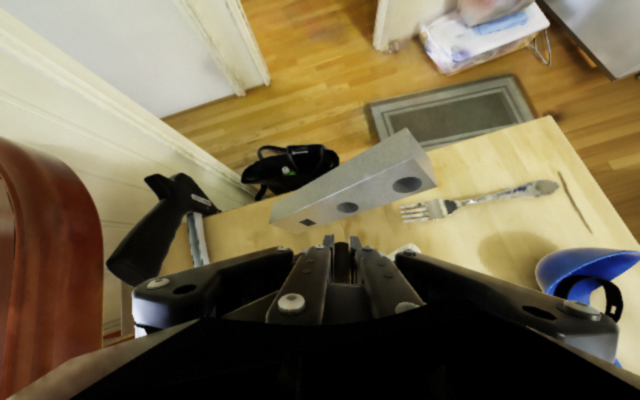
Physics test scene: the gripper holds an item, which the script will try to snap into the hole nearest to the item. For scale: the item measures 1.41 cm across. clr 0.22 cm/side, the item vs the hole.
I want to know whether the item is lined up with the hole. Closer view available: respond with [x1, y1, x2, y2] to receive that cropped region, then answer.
[270, 160, 410, 300]
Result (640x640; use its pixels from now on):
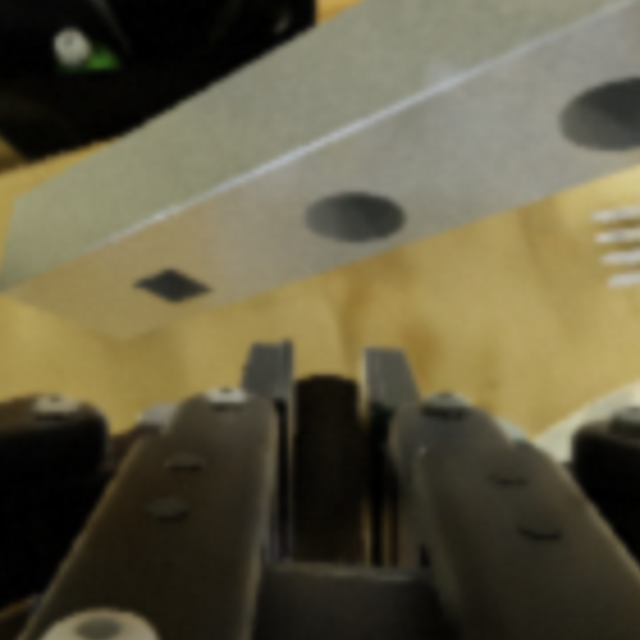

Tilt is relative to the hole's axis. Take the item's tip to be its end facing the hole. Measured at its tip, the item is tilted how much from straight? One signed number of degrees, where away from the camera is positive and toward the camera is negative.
+12°

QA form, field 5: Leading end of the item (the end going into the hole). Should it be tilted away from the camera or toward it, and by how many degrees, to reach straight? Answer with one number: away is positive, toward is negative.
-12°
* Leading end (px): (326, 392)
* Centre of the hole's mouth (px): (354, 218)
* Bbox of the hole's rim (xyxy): [303, 193, 406, 242]
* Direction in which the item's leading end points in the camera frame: [0.08, -0.73, 0.68]
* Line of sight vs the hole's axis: 61°
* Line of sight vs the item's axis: 60°
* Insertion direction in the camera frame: [0.08, -0.86, 0.51]
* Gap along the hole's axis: 3.16 cm
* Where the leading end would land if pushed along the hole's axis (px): (330, 225)
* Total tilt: 12°
